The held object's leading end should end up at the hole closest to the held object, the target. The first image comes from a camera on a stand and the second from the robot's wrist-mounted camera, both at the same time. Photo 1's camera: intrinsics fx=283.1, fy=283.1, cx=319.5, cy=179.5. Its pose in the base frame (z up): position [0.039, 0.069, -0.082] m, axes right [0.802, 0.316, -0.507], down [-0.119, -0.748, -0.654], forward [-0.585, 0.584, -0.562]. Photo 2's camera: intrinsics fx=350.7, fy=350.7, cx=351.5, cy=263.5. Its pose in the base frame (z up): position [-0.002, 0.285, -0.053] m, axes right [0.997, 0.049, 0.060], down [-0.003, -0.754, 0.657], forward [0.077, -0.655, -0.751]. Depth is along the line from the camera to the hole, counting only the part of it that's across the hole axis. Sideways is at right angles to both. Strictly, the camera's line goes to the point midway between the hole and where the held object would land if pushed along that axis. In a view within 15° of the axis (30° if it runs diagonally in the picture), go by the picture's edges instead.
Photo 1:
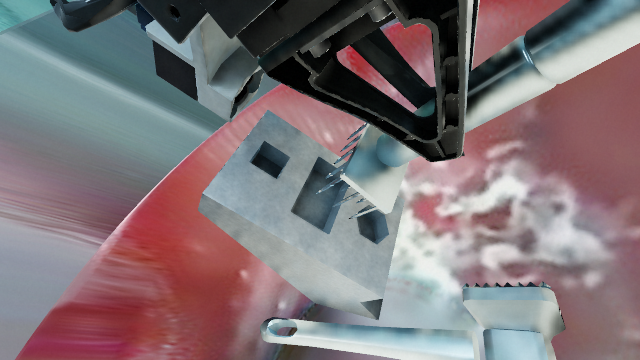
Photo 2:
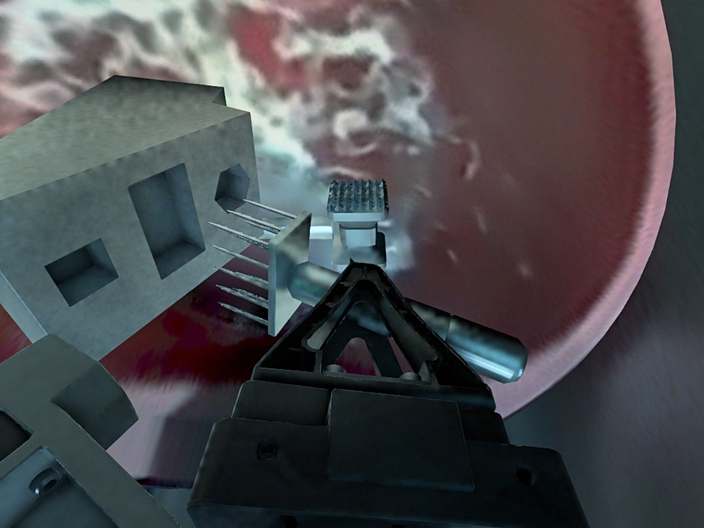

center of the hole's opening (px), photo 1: [323, 192]
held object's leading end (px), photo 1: [347, 176]
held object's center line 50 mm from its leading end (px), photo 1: [408, 139]
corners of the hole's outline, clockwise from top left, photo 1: [318, 156], [351, 177], [329, 235], [290, 211]
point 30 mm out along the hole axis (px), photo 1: [344, 174]
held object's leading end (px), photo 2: [230, 252]
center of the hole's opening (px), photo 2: [172, 223]
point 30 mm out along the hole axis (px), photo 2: [219, 242]
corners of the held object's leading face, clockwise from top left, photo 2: [207, 222], [243, 198], [247, 275], [217, 303]
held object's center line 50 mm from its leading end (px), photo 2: [324, 289]
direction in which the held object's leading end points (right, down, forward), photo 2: [-0.92, -0.33, 0.21]
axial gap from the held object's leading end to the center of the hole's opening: 35 mm
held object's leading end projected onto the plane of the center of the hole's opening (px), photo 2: [176, 230]
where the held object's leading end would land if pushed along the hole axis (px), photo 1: [322, 198]
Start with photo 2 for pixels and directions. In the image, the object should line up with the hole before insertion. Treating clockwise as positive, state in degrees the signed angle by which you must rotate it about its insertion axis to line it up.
-3°
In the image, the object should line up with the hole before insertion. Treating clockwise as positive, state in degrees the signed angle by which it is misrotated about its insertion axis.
+3°
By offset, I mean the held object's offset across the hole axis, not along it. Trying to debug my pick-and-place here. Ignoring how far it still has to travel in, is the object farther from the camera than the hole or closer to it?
Farther
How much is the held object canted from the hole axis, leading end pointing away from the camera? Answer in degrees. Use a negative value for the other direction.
-6
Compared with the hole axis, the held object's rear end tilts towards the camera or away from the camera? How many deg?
away, 6°
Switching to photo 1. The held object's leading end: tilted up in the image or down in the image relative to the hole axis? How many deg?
up, 6°
